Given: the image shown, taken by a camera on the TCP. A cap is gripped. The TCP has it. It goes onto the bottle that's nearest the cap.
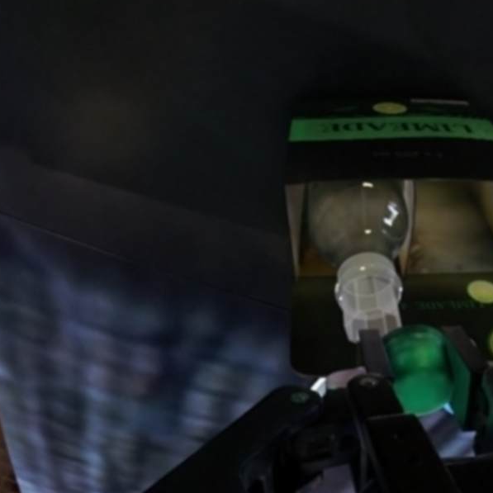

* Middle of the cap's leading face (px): (410, 349)
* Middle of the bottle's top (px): (373, 328)
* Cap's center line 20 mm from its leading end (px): (418, 394)
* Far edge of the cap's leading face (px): (413, 371)
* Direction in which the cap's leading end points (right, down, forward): [0.00, -0.57, 0.82]
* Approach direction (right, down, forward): [-0.01, -0.58, 0.81]
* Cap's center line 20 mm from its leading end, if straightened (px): (419, 394)
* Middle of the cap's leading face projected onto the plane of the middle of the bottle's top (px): (407, 334)
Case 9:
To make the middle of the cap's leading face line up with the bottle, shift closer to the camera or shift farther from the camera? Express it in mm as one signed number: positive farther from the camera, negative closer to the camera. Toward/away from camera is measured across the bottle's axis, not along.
-6
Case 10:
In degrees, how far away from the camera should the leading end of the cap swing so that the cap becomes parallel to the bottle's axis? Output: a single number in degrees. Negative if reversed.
-1
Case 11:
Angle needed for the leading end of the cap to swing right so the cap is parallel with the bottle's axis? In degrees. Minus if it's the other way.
-1
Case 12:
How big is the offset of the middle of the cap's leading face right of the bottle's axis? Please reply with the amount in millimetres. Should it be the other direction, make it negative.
11
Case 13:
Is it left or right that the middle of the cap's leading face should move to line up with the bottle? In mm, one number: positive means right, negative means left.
-11
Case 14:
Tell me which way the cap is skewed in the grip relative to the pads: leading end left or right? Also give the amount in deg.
Right, 1°
